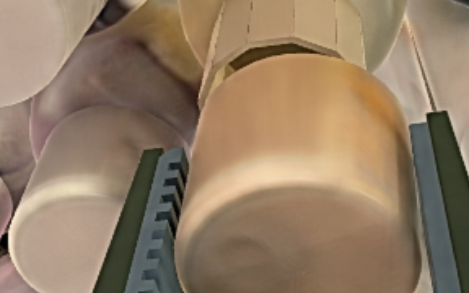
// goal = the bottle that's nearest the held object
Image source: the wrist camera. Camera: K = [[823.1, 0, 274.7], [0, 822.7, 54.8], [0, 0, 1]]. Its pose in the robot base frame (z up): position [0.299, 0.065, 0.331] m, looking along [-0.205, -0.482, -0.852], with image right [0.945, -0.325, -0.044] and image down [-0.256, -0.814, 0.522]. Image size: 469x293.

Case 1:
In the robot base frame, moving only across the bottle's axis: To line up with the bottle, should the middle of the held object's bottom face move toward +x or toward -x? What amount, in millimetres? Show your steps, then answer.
Move to the right ≈ -3.9 mm, along [0.94, -0.35, 0.00]
Move further from the camera ≈ -0.1 mm, along [-0.35, -0.94, 0.00]
x: -3.9 × 0.94 + -0.1 × -0.35 = -3.6 mm
=> -x, 3.6 mm
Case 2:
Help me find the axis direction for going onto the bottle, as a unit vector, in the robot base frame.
[0.00, 0.00, -1.00]
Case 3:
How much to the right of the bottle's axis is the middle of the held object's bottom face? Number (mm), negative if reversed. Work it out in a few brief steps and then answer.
Leading end at [303, 141], bottle at [284, 111]
Gap along the axis ≈ 9.4 mm
Pushed straight on, it lands at [303, 112]
Its miss has a component of 19.8 px to the right
Scale that way ≈ 5.1 px/mm
Offset = 19.8 / 5.1 = 3.9 mm
=> 3.9
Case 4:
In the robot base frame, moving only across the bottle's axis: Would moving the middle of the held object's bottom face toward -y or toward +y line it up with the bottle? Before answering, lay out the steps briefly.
Move to the right ≈ -3.9 mm, along [0.94, -0.35, 0.00]
Move further from the camera ≈ -0.1 mm, along [-0.35, -0.94, 0.00]
y: -3.9 × -0.35 + -0.1 × -0.94 = 1.5 mm
=> +y
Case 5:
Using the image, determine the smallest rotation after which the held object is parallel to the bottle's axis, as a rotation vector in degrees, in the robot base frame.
[0, 0, 0]
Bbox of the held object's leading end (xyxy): [198, 51, 409, 220]
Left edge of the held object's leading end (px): [197, 137]
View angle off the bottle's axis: 35°
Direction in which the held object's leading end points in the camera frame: [0.04, -0.53, 0.85]
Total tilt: 0°
